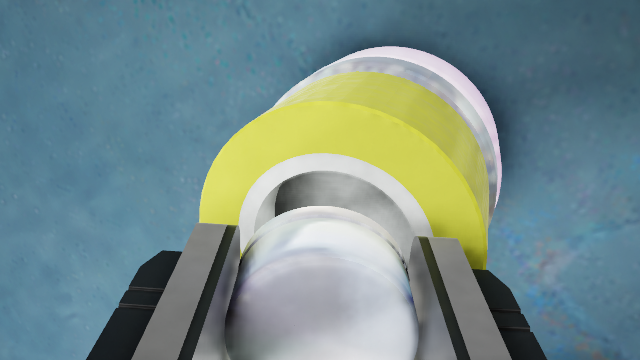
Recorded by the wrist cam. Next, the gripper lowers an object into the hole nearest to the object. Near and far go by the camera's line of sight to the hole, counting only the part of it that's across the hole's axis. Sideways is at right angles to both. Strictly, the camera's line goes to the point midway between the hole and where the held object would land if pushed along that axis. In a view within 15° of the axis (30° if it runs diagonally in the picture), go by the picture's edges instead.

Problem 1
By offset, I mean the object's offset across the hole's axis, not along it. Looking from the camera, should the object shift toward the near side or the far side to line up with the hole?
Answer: Near side

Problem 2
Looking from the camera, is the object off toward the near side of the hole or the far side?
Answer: Far side

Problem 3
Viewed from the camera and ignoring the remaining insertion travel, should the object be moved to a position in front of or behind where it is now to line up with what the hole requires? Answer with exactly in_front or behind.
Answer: in_front

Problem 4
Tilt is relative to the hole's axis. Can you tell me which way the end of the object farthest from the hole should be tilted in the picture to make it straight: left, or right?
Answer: Left

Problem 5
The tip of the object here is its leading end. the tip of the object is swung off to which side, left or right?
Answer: left

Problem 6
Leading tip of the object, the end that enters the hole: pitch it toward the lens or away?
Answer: Toward the lens
